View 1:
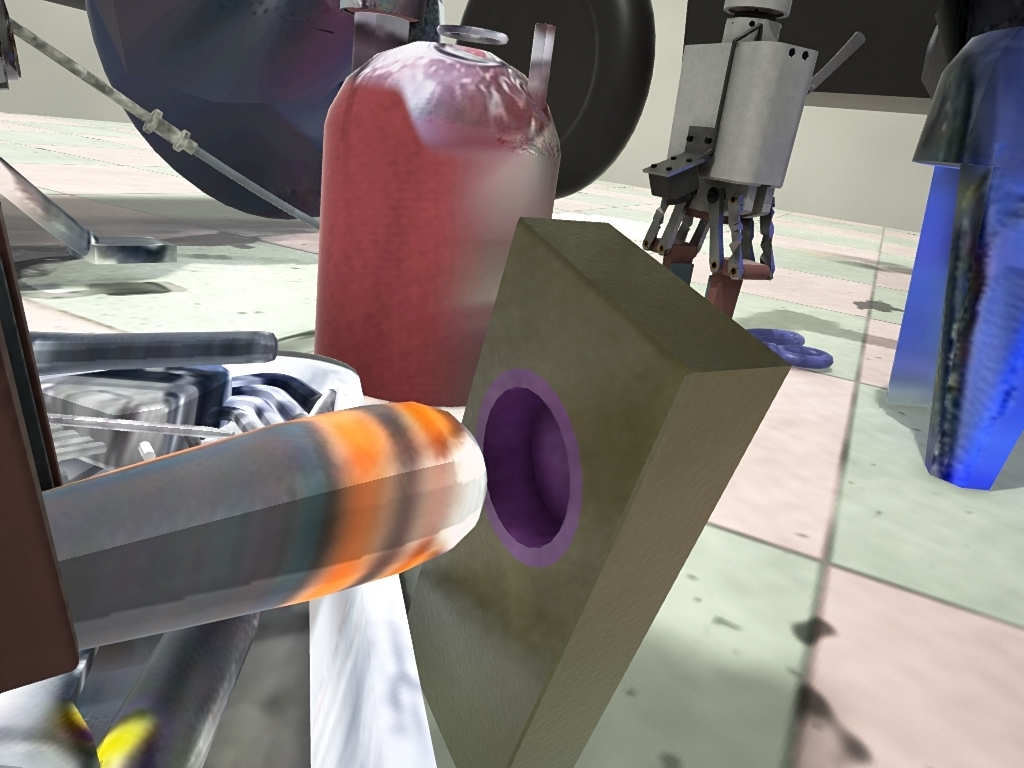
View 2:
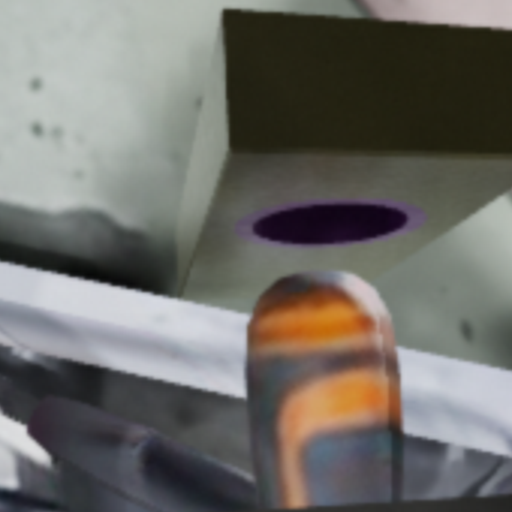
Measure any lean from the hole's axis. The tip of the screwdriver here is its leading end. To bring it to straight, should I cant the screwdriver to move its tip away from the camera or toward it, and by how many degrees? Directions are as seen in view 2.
Tip away from the camera, 7°
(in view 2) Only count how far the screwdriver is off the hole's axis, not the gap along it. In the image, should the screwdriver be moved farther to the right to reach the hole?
Yes
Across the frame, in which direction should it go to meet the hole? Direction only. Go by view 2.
right
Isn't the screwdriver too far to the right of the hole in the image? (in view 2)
No
